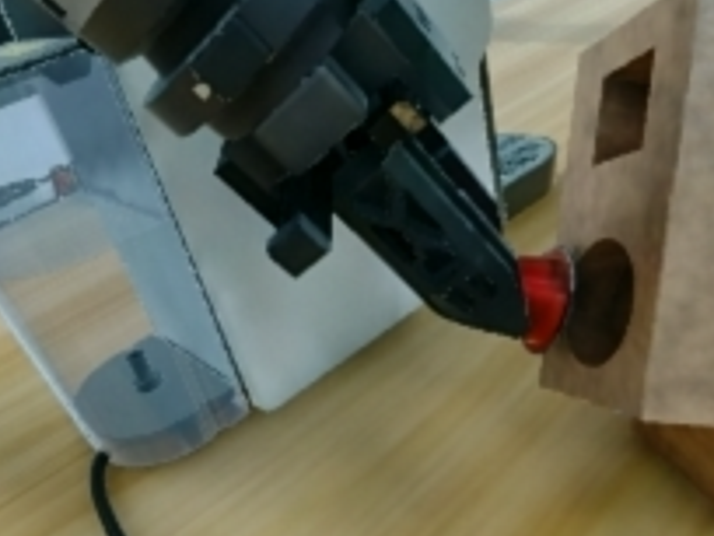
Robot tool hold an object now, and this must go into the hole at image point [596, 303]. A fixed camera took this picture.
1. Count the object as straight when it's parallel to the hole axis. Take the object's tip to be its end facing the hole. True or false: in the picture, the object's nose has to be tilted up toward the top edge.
True

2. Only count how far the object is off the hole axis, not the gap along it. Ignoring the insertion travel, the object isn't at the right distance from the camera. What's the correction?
Bring it closer to the camera.

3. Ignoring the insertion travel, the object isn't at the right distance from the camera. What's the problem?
It's too far from the camera.
